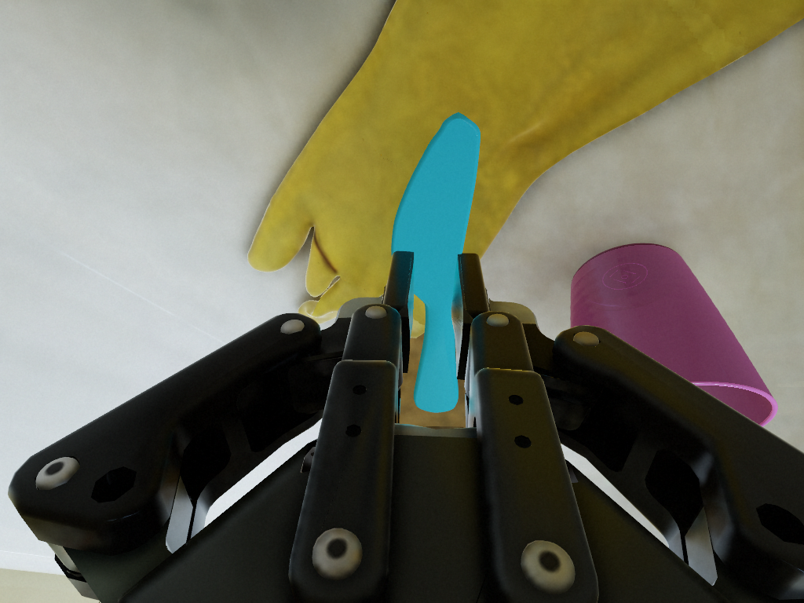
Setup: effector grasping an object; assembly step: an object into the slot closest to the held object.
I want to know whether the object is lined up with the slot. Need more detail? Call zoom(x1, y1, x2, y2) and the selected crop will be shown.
zoom(350, 320, 510, 480)
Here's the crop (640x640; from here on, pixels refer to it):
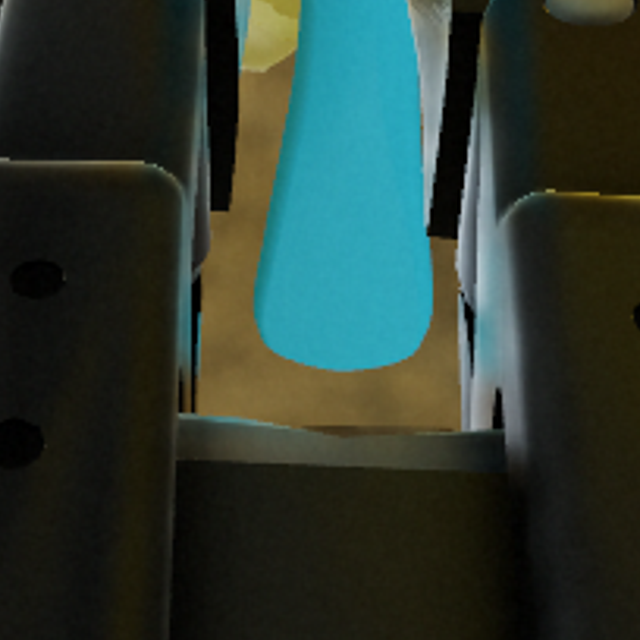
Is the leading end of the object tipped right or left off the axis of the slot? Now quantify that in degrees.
8° left
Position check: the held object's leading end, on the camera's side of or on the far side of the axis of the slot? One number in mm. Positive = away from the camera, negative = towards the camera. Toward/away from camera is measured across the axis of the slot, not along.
+8
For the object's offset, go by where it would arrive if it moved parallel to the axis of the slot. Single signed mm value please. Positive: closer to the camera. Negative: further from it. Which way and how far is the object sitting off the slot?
-8
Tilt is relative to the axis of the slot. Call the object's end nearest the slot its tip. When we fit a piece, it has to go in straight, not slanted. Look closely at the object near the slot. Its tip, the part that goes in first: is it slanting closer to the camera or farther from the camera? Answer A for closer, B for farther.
B
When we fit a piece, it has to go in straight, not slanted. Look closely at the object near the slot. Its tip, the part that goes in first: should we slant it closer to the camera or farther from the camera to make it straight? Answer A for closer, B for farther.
A
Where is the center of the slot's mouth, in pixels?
(375, 449)
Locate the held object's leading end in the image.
(338, 355)
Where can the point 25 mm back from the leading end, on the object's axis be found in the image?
(342, 278)
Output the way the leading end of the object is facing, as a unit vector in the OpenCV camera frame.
[0.04, 0.59, 0.81]
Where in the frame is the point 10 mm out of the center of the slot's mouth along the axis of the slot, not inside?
(367, 423)
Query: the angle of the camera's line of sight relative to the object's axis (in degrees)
22
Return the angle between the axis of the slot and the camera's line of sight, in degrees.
21
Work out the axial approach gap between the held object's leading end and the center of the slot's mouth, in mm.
17
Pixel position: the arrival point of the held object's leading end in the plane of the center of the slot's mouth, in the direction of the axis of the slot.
(352, 402)
